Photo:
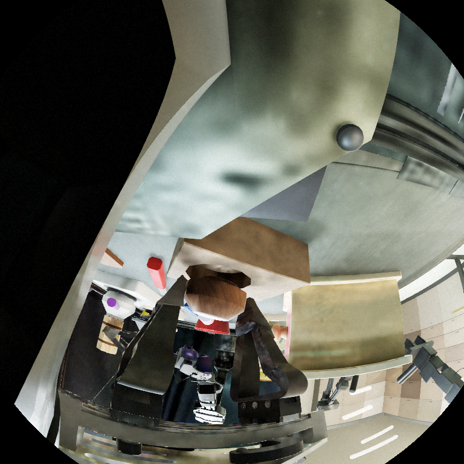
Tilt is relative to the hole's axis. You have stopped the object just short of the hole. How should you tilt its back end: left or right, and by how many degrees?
Right, 4°
